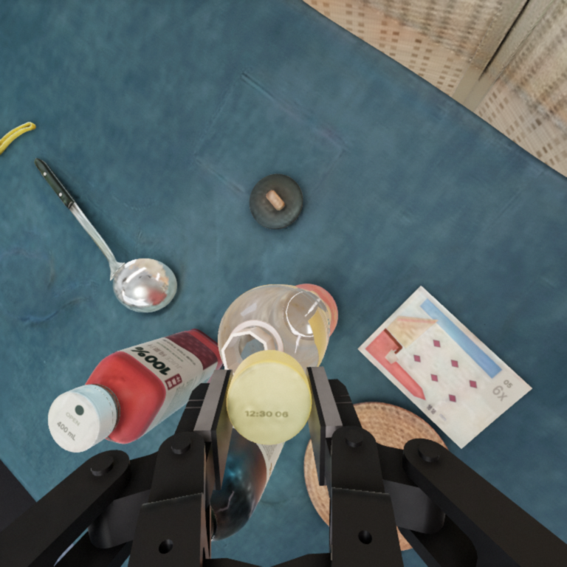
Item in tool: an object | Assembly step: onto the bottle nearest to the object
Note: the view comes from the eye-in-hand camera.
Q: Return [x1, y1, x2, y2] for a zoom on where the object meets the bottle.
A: [190, 280, 380, 470]
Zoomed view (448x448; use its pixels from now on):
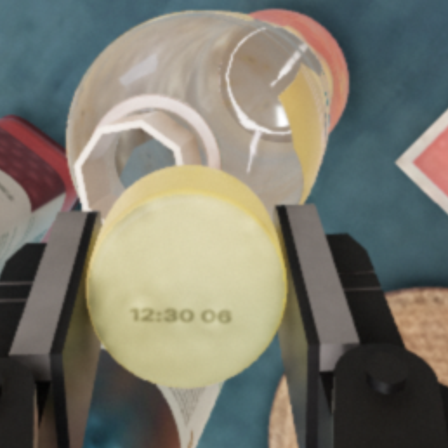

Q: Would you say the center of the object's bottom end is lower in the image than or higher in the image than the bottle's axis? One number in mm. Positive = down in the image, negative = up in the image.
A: 5.9

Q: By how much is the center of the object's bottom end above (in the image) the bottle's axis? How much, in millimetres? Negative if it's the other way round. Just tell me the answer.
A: -5.9

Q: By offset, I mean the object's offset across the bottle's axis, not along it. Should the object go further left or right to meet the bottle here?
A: left

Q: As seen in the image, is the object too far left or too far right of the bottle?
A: Too far right

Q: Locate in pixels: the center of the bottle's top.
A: (130, 180)

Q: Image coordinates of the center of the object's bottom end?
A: (188, 252)

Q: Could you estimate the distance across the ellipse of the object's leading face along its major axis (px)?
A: 179 px

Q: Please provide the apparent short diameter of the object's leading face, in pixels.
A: 175 px

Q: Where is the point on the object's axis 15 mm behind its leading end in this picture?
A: (187, 286)

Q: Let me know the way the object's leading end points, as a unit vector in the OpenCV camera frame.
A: [-0.03, -0.03, 1.00]

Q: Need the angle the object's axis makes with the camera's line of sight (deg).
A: 19°

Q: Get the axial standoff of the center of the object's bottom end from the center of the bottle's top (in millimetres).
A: 24.2 mm

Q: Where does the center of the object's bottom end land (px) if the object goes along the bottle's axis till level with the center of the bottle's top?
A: (219, 214)
